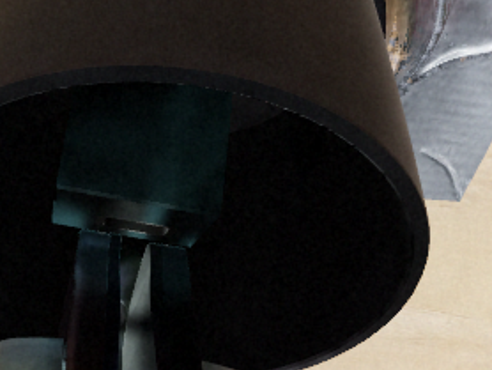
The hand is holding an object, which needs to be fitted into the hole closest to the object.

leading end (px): x=121, y=244
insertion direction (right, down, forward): [0.14, -0.94, 0.31]
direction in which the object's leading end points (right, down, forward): [0.13, -0.94, 0.32]
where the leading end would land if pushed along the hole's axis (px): x=122, y=237
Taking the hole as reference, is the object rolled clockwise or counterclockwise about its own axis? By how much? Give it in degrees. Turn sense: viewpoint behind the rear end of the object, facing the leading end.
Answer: clockwise, 14°
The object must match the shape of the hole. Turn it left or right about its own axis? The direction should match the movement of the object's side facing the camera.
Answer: left
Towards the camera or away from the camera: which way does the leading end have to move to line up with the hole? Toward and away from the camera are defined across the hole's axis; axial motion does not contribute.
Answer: towards
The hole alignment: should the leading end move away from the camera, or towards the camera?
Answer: towards
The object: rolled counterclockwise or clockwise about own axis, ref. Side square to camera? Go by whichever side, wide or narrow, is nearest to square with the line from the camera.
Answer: clockwise
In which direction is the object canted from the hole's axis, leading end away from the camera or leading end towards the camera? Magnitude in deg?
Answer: away, 1°
